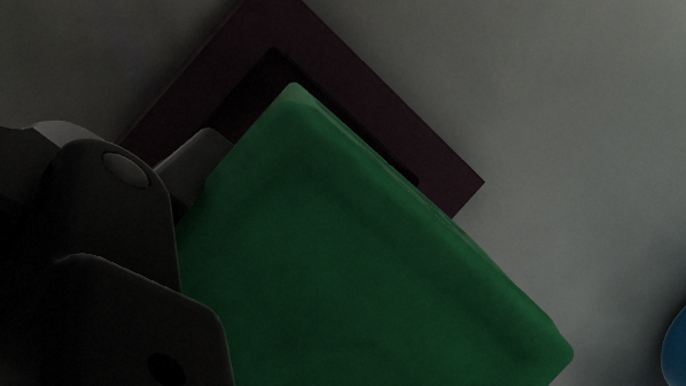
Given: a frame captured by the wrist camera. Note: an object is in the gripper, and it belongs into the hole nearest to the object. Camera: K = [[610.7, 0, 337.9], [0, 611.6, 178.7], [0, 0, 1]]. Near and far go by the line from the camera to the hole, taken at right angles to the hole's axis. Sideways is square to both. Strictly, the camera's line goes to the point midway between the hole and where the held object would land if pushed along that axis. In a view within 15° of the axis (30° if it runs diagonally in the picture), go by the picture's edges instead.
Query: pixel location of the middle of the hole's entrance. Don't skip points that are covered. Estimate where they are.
[281, 195]
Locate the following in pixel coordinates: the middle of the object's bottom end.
[304, 253]
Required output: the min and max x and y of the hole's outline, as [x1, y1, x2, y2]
[123, 41, 422, 329]
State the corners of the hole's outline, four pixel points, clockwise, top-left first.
[273, 41], [422, 180], [288, 329], [123, 212]
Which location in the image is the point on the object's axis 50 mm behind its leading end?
[304, 372]
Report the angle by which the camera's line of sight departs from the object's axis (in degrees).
19°
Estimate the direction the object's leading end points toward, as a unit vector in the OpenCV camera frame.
[-0.06, -0.21, 0.98]
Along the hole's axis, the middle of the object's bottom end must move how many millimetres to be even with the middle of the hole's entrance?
34.3 mm
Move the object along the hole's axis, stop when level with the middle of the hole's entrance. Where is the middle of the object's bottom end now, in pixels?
[279, 204]
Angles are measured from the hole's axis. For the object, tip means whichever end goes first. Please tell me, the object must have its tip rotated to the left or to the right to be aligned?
To the left.
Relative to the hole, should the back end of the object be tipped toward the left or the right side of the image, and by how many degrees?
Toward the right side, 8 degrees
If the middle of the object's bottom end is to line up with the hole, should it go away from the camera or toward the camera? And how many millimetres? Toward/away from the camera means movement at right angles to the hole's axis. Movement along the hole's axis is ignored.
Toward, 2.1 mm
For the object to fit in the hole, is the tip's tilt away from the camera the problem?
Yes
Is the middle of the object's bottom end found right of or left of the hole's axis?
Left
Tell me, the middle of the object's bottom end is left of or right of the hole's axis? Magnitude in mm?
Left, 1.5 mm
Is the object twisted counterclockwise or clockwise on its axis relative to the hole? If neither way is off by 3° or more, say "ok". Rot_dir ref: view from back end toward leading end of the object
ok
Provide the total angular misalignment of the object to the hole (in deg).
12°
